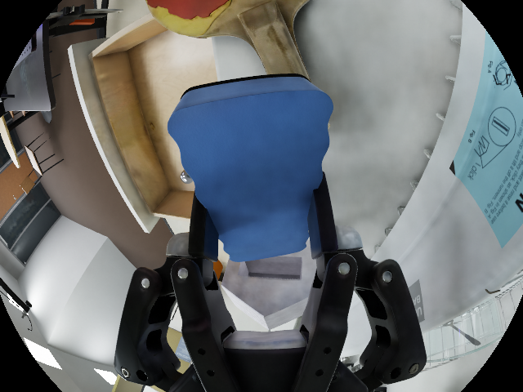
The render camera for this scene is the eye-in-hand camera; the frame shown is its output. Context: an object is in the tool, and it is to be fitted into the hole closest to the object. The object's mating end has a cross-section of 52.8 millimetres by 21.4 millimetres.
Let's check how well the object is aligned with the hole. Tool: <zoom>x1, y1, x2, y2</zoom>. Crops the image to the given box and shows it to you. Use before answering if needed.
<zoom>190, 60, 460, 330</zoom>
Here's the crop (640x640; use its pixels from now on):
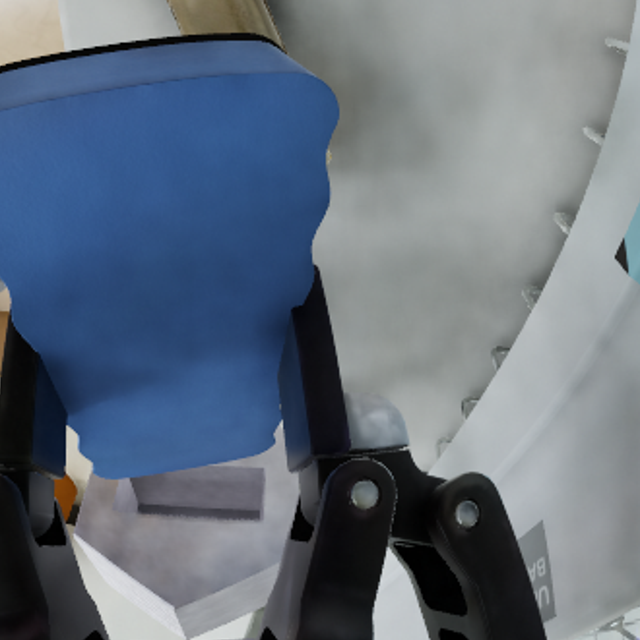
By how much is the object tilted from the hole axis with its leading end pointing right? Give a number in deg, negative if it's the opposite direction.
-1
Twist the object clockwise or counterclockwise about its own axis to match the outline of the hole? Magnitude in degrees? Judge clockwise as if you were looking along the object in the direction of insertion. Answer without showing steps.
16 degrees clockwise
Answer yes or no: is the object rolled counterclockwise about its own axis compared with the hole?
yes
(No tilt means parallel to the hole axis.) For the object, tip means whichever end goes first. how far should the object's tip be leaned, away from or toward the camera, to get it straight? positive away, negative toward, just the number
-9°
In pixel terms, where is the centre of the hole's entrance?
x=190, y=490
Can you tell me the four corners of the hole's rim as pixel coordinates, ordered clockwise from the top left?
x=123, y=460, x=265, y=467, x=264, y=521, x=111, y=510
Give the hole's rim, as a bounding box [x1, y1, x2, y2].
[111, 460, 265, 521]
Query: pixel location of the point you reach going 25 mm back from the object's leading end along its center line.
x=176, y=393
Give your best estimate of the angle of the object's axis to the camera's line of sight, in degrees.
27
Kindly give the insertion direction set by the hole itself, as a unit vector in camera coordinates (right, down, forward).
[0.11, 0.77, 0.63]
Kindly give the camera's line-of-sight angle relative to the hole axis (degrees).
29
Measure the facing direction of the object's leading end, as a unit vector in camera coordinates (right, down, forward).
[0.08, 0.66, 0.75]
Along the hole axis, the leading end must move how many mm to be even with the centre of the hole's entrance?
33.0 mm
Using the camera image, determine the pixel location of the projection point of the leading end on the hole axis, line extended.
x=182, y=437
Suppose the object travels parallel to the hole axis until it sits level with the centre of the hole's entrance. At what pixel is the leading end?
x=189, y=490
